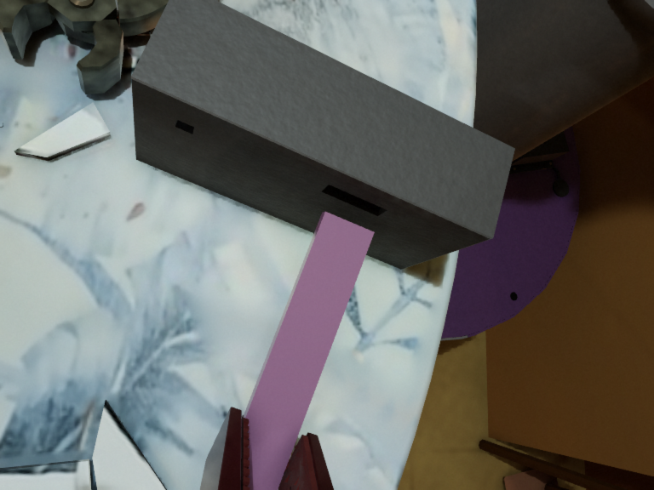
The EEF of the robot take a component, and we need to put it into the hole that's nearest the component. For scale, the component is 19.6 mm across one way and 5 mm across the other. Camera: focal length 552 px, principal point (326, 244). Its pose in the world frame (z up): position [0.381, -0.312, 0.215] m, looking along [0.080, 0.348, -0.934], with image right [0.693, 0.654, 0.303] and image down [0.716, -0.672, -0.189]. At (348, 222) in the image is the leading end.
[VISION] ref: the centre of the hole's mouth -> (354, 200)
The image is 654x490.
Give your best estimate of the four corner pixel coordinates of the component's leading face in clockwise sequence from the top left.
(322, 212), (325, 211), (374, 232), (370, 232)
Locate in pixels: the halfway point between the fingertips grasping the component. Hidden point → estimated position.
(262, 449)
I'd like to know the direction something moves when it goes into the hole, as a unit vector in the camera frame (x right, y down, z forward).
[0.31, -0.91, 0.28]
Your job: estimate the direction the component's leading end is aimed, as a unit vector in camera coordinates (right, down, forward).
[0.36, -0.93, 0.10]
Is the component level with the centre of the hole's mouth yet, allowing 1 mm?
No
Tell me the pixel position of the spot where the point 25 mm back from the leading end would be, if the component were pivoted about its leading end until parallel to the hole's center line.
(327, 286)
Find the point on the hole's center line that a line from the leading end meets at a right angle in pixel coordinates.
(347, 222)
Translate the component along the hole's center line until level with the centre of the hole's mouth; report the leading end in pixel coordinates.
(355, 200)
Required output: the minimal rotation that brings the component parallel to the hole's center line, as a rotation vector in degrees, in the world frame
[-10, -5, 0]
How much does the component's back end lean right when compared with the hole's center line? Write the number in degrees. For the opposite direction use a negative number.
-3
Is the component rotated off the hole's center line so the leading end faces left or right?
Right
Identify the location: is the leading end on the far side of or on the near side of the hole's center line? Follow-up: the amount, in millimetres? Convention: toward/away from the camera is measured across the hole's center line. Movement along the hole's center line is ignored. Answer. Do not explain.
0 mm
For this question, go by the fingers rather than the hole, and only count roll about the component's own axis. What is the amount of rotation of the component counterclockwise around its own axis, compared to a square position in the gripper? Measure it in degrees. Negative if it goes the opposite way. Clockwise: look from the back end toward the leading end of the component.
1
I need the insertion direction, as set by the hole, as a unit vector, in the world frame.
[-0.42, 0.91, 0.00]
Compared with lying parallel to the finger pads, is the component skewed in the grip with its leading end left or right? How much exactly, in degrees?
Left, 1 deg
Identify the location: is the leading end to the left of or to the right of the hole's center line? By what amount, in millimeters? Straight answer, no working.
0 mm
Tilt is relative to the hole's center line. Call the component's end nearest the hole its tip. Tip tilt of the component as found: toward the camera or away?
As found, the tip is tilted 11° toward the camera.
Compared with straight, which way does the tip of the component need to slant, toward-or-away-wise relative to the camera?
Away from the camera
